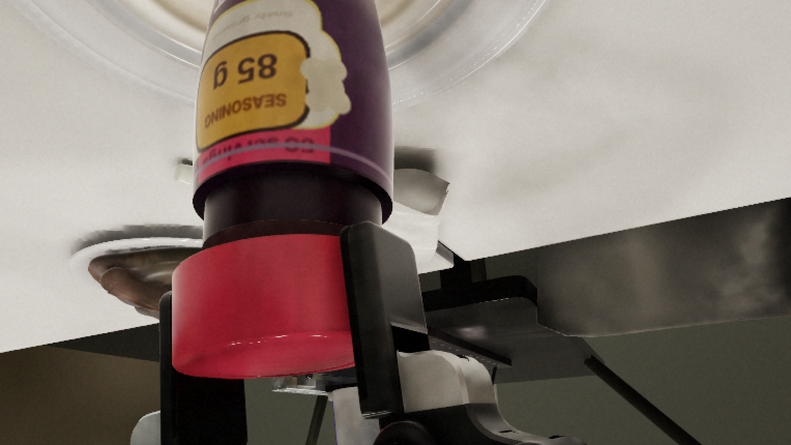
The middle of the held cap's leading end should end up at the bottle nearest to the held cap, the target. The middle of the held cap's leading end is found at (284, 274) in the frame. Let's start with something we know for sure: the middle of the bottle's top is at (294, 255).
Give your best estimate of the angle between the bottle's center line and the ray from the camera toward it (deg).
70°
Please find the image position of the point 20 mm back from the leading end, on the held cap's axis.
(290, 359)
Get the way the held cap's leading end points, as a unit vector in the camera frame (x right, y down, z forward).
[-0.12, -0.94, 0.32]
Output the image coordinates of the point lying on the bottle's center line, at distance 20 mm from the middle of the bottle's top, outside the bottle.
(293, 339)
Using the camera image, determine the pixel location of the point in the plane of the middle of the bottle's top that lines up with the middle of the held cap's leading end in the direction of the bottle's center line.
(285, 255)
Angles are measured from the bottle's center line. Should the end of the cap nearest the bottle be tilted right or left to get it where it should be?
right
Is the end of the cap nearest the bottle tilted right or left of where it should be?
left
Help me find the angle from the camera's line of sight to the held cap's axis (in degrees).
72°
